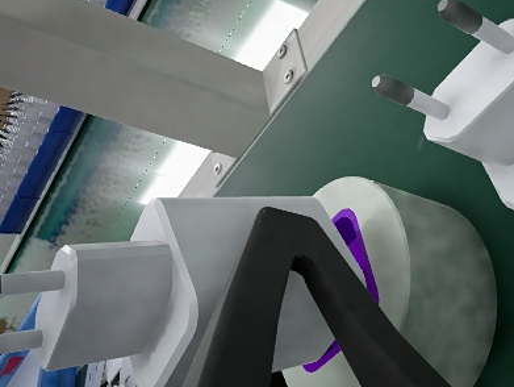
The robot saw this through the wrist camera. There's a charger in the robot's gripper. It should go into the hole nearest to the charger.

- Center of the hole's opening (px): (327, 288)
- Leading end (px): (312, 277)
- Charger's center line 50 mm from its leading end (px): (117, 301)
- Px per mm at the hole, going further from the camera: 1.9
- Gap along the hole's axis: 18.5 mm
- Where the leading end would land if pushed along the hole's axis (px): (367, 288)
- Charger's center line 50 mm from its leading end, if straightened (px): (120, 239)
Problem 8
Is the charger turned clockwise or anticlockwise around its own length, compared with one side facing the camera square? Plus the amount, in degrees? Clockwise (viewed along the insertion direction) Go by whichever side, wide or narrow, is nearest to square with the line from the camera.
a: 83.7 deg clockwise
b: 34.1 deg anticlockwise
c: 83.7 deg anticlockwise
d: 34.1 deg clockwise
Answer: b
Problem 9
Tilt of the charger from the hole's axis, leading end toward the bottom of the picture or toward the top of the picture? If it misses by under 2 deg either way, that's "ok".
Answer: Up
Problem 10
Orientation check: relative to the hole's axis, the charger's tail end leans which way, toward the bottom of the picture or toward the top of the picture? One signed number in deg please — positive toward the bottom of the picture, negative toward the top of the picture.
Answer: 13.8
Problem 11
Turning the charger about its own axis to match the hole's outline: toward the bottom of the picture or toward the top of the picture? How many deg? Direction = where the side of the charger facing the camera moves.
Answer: Down, 6.6 deg
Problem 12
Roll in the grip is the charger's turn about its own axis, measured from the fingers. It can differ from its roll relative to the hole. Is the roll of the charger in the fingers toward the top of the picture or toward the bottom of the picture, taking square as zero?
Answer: Up
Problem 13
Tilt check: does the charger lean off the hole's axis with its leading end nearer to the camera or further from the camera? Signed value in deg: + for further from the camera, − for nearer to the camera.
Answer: 5.1
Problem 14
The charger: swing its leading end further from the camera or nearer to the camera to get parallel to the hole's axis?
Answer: Nearer
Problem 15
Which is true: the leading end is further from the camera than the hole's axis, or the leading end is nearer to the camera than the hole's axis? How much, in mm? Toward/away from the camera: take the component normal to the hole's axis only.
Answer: Nearer, 18.6 mm
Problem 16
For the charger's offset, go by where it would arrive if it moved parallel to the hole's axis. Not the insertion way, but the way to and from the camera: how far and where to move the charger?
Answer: 18.6 mm farther from the camera
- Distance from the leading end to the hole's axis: 18.7 mm
